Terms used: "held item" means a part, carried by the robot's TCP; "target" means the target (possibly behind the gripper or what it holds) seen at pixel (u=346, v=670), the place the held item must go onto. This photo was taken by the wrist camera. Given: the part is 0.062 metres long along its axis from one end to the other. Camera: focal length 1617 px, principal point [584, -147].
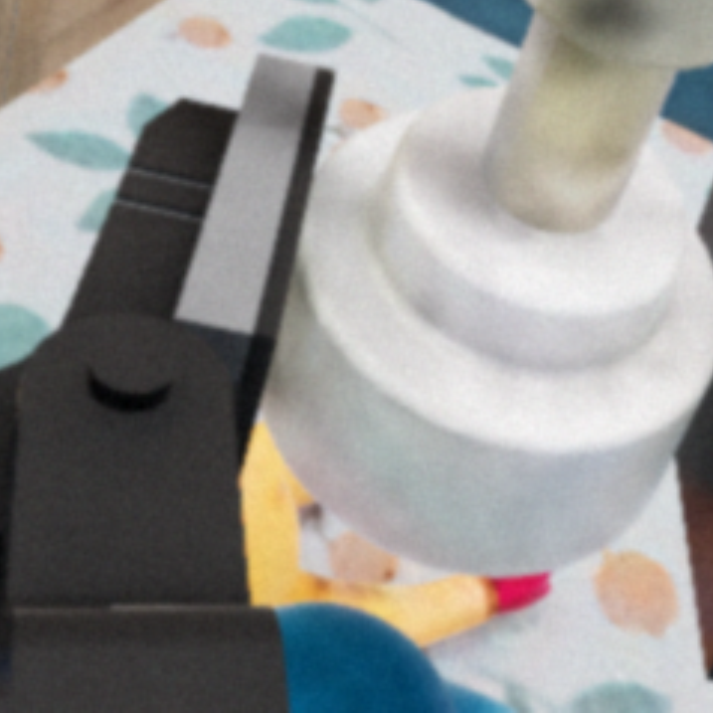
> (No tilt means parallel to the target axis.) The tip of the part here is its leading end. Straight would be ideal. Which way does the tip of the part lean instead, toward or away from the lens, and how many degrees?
Away from the lens, 7°
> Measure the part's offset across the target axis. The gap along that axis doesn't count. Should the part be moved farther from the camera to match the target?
No
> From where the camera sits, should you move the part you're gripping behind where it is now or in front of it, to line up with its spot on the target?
In front
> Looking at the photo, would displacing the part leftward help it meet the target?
Yes
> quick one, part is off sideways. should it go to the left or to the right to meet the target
to the left
